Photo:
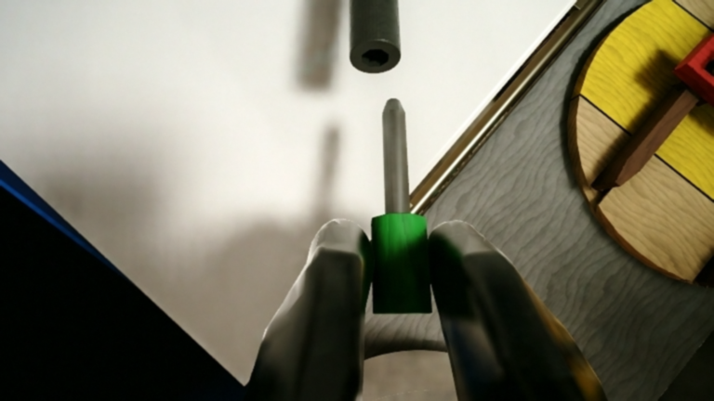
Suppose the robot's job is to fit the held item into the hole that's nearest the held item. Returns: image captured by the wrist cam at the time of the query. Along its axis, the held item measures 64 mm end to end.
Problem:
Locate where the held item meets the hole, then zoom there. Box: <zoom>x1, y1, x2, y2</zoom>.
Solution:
<zoom>310, 10, 490, 190</zoom>
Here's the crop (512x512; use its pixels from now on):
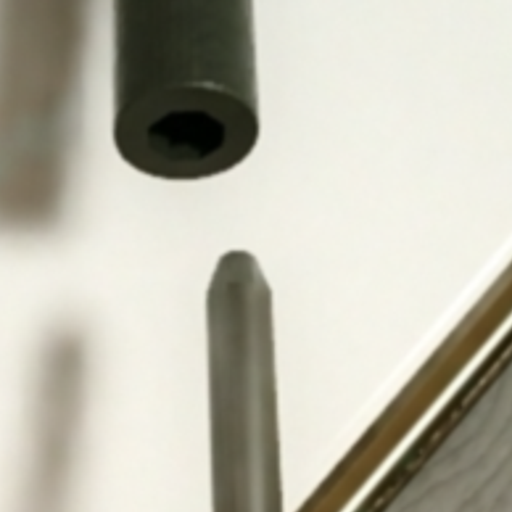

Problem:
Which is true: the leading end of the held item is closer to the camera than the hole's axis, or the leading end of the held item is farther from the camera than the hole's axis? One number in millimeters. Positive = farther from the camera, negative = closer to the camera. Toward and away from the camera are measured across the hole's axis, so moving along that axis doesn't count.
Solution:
7.7

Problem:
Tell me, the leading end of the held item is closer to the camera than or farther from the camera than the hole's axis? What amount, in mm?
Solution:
Farther, 7.7 mm

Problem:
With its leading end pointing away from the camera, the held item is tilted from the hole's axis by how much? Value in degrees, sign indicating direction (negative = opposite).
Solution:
1.4

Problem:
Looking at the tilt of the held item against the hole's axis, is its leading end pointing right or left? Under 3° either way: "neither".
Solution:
neither

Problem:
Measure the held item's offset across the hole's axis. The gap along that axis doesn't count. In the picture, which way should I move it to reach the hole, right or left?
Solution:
left

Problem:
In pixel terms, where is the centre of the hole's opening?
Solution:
(186, 136)

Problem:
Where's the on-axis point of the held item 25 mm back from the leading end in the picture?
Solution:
(245, 469)

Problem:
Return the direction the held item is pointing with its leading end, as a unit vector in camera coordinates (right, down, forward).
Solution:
[-0.01, -0.95, 0.30]

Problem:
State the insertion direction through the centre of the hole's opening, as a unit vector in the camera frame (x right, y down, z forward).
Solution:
[-0.01, -0.96, 0.28]

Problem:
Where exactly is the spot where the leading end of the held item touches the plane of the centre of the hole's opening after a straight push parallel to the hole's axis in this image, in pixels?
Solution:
(232, 177)

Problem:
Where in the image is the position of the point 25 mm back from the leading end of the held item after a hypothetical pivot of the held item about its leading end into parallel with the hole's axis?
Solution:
(245, 471)
